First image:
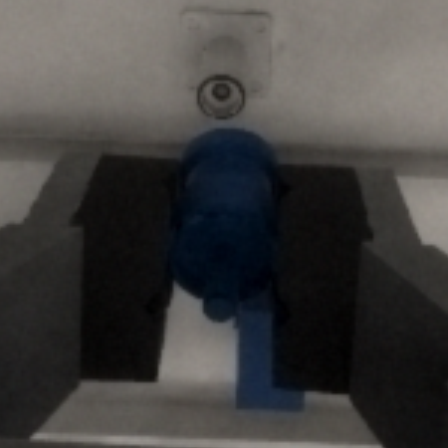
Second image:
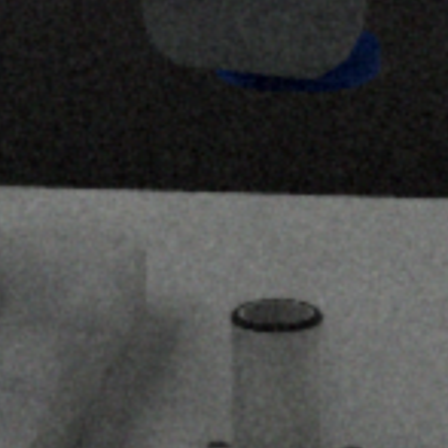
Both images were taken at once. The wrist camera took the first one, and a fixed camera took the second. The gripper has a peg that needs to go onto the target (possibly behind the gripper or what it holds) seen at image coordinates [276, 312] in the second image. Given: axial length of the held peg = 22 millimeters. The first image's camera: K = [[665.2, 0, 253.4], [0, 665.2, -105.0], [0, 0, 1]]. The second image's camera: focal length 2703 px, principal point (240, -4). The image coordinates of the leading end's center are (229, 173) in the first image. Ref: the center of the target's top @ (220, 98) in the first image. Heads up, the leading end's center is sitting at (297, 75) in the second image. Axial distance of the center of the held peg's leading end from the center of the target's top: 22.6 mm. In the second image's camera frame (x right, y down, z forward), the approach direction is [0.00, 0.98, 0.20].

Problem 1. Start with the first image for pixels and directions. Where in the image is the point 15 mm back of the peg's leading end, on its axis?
(222, 256)

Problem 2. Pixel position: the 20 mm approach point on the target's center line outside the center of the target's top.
(213, 173)

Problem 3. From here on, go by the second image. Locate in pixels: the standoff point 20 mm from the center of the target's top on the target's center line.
(275, 97)

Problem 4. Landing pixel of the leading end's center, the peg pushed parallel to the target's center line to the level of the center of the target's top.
(297, 320)

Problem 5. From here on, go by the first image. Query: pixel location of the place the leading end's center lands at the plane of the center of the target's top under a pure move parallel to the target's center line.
(234, 87)

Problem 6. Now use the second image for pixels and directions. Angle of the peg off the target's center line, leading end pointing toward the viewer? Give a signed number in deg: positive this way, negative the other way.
0.7

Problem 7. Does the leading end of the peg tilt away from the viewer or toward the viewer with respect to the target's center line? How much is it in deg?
0.7 deg toward

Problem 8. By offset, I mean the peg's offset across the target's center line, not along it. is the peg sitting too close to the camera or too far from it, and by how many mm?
too close to the camera, 2.4 mm

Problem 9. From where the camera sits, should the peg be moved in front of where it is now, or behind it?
behind

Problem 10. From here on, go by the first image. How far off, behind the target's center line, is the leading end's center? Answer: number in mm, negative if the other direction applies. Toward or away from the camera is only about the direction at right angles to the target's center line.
-2.2

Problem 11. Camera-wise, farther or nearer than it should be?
Nearer
